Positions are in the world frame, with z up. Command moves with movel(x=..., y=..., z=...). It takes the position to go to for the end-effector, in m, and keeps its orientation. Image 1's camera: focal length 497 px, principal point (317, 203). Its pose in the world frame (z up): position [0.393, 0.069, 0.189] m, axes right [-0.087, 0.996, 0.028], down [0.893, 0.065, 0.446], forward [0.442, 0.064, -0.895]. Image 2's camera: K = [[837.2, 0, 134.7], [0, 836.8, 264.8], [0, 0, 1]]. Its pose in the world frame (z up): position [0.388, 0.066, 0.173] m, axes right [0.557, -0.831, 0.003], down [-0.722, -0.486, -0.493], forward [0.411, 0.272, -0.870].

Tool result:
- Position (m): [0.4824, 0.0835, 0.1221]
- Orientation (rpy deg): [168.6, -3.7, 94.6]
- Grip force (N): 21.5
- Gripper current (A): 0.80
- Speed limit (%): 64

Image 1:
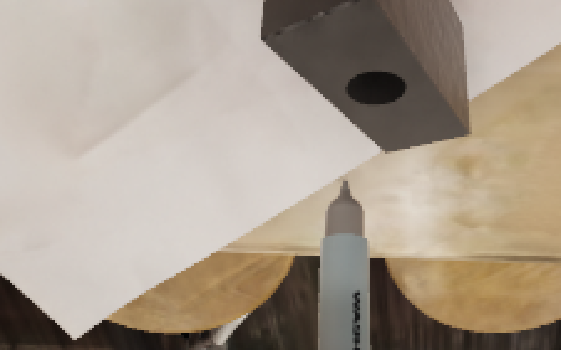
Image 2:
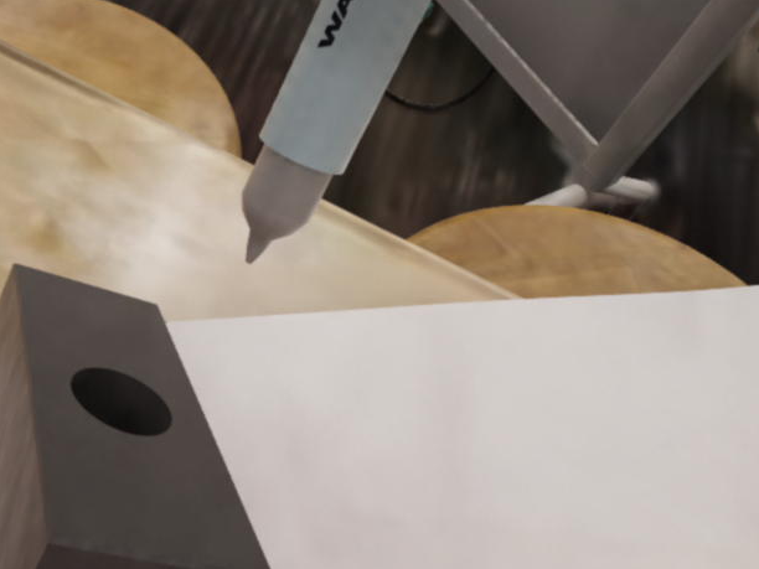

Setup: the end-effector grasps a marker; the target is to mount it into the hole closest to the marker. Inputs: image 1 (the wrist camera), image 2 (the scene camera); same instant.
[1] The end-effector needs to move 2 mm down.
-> movel(x=0.4824, y=0.0835, z=0.1201)
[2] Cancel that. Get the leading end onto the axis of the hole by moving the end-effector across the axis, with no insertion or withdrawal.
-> movel(x=0.4863, y=0.0917, z=0.1183)
